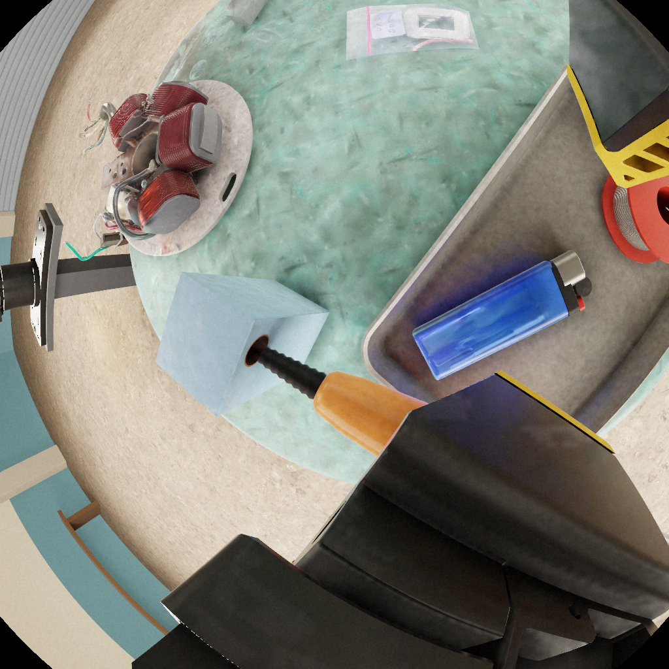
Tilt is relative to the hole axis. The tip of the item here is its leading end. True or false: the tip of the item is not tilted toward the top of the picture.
True
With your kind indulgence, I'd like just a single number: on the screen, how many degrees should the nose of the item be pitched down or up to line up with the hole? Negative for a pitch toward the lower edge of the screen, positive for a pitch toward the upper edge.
+3°
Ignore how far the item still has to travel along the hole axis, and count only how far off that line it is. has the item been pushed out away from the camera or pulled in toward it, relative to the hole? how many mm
pushed out away from the camera, 3 mm
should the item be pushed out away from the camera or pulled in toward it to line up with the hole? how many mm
pulled in toward the camera, 3 mm
